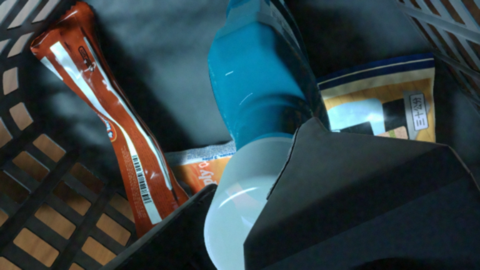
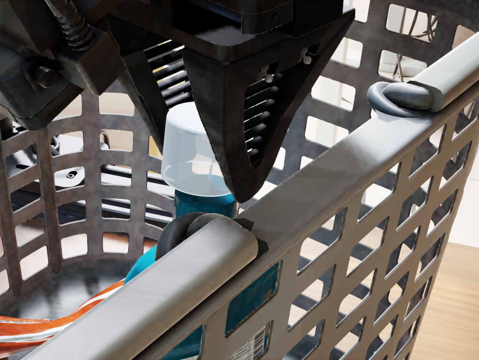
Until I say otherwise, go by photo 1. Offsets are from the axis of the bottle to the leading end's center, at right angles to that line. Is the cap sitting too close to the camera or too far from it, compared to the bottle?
Too far

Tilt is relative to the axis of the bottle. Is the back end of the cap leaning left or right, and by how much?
Left, 4°

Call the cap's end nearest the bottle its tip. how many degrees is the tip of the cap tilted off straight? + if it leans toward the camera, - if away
-6°

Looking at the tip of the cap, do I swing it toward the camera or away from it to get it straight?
Toward

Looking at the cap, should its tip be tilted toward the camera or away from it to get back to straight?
toward
